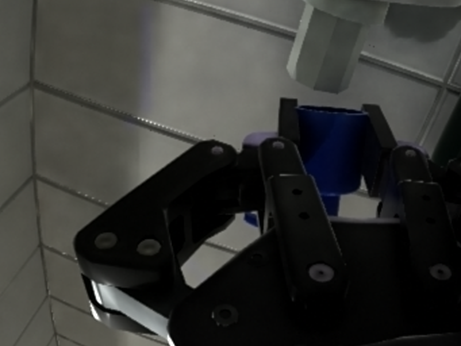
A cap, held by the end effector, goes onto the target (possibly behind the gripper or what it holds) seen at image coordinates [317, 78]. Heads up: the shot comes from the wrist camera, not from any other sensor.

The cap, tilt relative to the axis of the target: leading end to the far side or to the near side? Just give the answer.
Far side
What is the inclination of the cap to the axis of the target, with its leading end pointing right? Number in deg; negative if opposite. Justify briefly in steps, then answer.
Leading end at (331, 109)
30 mm back along its center line: (324, 183)
If it were straight, that would be at (308, 169)
The difference has a component of 18.9 px right
At about 2.4 px/mm, that's 18.9 / 2.4 = 7.9 mm
Its back end leans asin(7.9 / 30) = 15° that way, so its leading end points left
Answer: -15
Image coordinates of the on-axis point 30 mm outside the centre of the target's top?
(294, 141)
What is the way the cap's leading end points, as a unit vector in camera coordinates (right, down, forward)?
[0.07, -0.99, -0.07]
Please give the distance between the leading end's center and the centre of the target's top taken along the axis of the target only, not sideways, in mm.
9.8 mm
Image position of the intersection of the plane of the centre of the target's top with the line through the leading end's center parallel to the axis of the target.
(339, 87)
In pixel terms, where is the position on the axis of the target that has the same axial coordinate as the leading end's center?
(309, 99)
